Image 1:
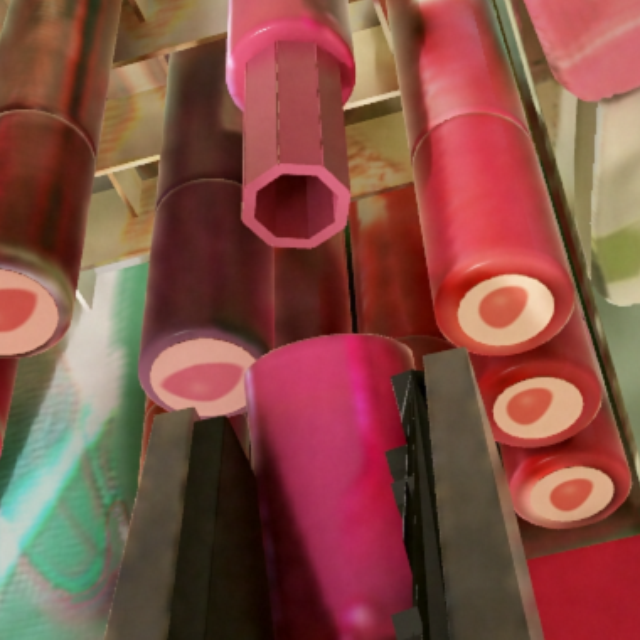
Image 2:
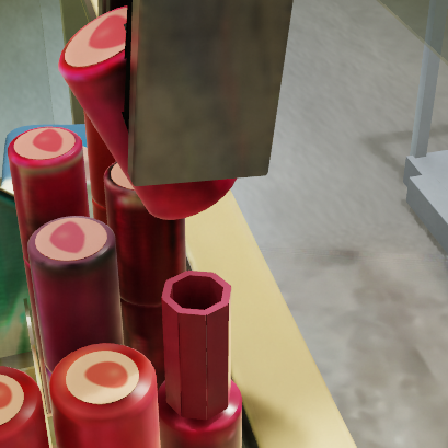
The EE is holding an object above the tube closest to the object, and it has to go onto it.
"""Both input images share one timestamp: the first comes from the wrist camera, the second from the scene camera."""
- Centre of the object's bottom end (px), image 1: [327, 365]
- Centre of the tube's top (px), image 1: [295, 207]
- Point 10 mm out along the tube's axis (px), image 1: [297, 265]
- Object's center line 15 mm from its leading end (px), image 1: [349, 513]
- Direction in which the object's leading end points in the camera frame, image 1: [-0.14, -0.88, 0.45]
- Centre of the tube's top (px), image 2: [196, 291]
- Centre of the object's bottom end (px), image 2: [192, 183]
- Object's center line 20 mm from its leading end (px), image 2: [137, 89]
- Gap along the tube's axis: 25.0 mm
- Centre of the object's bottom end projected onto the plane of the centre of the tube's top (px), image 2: [194, 301]
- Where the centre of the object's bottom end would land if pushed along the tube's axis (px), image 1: [318, 208]
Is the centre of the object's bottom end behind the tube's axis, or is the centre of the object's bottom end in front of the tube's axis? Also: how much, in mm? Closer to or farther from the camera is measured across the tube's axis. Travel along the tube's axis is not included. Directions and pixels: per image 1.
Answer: Behind, 0.3 mm
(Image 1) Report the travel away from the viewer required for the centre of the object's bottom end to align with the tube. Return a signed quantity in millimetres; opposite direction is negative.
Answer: -0.3
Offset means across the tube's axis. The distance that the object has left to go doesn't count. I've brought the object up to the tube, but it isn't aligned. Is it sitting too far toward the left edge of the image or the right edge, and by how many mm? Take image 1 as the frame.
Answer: The right edge, 2.6 mm
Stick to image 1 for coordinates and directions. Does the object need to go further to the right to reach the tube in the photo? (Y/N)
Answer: N
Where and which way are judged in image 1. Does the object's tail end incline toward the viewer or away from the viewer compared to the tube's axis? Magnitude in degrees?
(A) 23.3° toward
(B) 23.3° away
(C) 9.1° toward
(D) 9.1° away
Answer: B
